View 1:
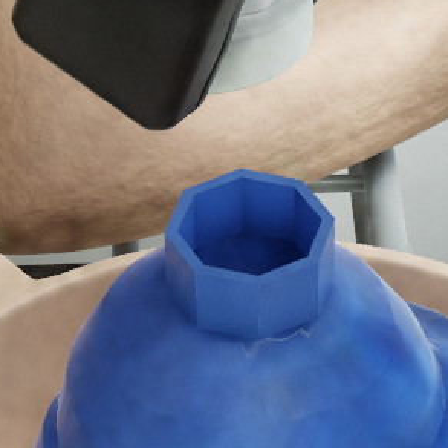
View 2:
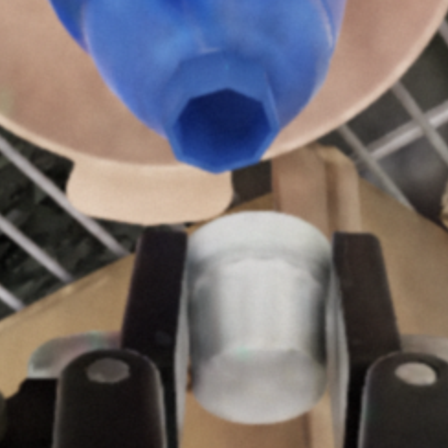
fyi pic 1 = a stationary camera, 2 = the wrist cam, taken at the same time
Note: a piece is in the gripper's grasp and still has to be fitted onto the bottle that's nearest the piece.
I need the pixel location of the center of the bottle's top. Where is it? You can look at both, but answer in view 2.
(222, 128)

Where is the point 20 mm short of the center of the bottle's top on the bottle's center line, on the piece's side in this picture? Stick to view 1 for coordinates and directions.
(249, 90)

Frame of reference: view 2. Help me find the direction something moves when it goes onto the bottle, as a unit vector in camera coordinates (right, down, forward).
[-0.10, -0.71, 0.69]

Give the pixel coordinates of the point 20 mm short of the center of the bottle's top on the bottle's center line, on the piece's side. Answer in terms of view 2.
(232, 209)

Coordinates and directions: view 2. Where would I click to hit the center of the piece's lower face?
(254, 263)

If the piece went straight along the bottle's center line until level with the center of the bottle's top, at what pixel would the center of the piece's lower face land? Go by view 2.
(238, 147)

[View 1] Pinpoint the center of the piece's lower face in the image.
(202, 35)

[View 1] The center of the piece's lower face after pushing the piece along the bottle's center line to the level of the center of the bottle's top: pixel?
(206, 225)

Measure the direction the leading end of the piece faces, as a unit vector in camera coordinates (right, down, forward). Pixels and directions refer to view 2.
[-0.04, -0.78, 0.63]

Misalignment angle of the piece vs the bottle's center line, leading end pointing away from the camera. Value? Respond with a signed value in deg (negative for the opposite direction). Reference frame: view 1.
-6

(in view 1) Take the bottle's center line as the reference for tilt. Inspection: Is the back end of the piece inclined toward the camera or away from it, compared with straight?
The back end is inclined 6° away from the camera.

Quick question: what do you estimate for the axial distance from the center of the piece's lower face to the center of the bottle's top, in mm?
27.8 mm

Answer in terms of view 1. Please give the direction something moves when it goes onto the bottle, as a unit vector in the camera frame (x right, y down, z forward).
[0.01, 0.82, 0.57]

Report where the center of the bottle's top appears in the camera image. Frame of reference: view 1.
(250, 225)

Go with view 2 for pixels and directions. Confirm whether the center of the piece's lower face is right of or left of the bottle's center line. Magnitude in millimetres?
Right, 2.2 mm

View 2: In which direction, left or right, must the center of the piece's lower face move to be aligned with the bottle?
Left
